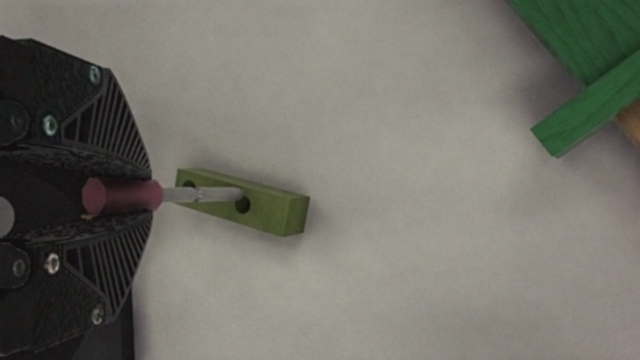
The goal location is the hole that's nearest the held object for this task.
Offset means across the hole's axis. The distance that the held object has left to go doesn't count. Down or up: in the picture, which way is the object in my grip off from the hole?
up

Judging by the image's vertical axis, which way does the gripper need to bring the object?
Down

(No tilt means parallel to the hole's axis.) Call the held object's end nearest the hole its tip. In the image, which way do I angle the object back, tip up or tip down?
Tip up

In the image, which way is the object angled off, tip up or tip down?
Tip down

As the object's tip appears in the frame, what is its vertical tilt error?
Tip tilted down

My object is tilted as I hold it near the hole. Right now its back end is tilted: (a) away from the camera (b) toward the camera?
a
